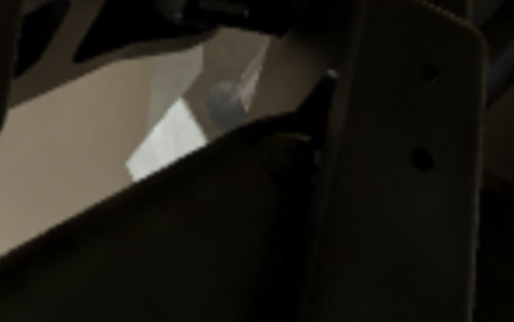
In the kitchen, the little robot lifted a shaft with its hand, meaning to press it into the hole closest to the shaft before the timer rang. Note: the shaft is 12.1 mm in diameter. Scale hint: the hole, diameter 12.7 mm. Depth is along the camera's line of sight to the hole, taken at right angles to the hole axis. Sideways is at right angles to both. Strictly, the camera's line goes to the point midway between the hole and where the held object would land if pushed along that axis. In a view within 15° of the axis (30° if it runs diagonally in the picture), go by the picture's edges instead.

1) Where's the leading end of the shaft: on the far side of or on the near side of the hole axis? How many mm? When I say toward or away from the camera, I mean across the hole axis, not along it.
near side, 0.3 mm

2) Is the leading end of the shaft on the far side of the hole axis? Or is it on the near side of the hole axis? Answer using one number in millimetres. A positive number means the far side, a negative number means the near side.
-0.3

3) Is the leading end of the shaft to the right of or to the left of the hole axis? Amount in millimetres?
right, 2.5 mm
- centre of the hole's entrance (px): [238, 111]
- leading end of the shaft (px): [267, 98]
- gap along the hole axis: 7.0 mm
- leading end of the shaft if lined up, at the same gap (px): [257, 88]
